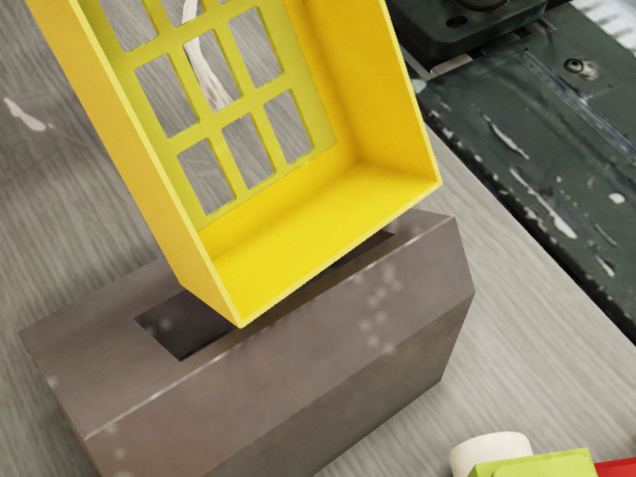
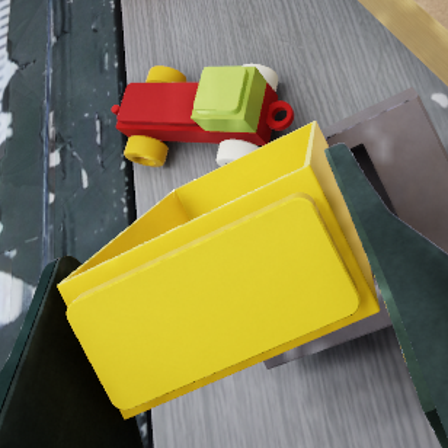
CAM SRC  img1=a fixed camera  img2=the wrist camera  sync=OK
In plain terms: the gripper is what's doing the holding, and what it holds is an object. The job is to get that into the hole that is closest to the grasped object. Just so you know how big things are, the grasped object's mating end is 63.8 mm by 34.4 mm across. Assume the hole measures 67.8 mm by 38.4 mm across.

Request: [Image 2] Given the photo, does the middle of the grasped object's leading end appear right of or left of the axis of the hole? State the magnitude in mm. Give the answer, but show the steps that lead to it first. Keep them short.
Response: Leading end at [261, 195], hole at [307, 218]
Gap along the axis ≈ 12.0 mm
Pushed straight in, it lands at [266, 186]
Its miss has a component of 49.3 px left
Scale that way ≈ 2.45 px/mm
Offset = 49.3 / 2.45 = 20.1 mm
=> left, 20.1 mm
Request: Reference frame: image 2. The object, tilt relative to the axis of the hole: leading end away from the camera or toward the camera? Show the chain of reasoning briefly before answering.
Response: Leading end at [261, 195]
50 mm back along its center line: [243, 233]
If it were straight, that would be at [234, 249]
The difference has a component of 17.6 px toward the camera
At about 3.07 px/mm, that's 17.6 / 3.07 = 5.7 mm
Its rear end leans asin(5.7 / 50) = 7° that way, so its leading end points away from the camera
=> away
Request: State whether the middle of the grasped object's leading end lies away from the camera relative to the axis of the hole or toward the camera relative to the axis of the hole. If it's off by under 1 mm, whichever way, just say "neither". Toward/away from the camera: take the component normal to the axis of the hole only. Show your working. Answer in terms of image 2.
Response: Image 2: leading end at [261, 195], hole at [307, 218]
Image 1: leading end at [310, 235], hole at [262, 276]
Let g be the gap along the axis, d the offset away from image 2's camera, and s the offset to the right in image 2
s ≈ -20.1 mm
In image 2 it looks -4.3 mm out along the axis: 0.37 g + 0.92 d + 0.11 s = -4.3
In image 1 it looks 5.2 mm out along the axis: 0.92 g + 0.35 d + 0.17 s = 5.2
Solving: g = 12.1 mm, d = -7.1 mm
=> toward
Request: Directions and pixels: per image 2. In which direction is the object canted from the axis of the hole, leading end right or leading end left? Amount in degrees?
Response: left, 1 degree
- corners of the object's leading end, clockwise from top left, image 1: [179, 286], [364, 163], [445, 183], [240, 330]
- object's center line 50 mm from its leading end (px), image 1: [230, 50]
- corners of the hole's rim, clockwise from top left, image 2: [215, 209], [362, 143], [404, 227], [257, 287]
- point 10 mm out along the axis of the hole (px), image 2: [305, 227]
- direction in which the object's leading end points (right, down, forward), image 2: [0.12, -0.10, 0.99]
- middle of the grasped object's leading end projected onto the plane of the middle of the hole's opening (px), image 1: [325, 276]
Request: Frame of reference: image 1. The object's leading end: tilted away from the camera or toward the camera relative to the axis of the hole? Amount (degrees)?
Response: away, 6 degrees
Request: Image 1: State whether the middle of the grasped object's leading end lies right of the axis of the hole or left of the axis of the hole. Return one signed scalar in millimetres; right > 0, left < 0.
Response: 15.7
